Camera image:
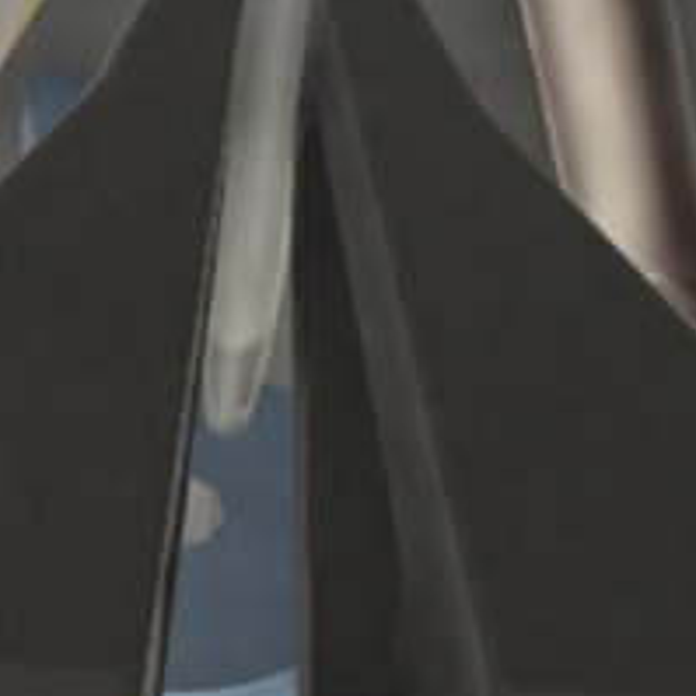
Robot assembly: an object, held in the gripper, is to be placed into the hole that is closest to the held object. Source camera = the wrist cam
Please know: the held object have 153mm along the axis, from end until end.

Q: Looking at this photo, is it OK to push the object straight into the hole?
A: No. Tilt the object's tail end 7.1° to the far side, pivoting on its leading end. Move the object 3.6 mm left and 1.8 mm to the near side. Then guide it straight in.
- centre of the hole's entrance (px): (177, 509)
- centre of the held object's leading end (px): (226, 422)
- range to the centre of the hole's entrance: 16.5 cm
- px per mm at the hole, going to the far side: 8.5
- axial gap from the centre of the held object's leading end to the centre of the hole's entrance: 9.1 mm
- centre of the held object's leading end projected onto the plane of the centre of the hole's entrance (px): (218, 498)
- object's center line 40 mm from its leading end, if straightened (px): (269, 40)
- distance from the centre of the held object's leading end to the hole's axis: 4.0 mm
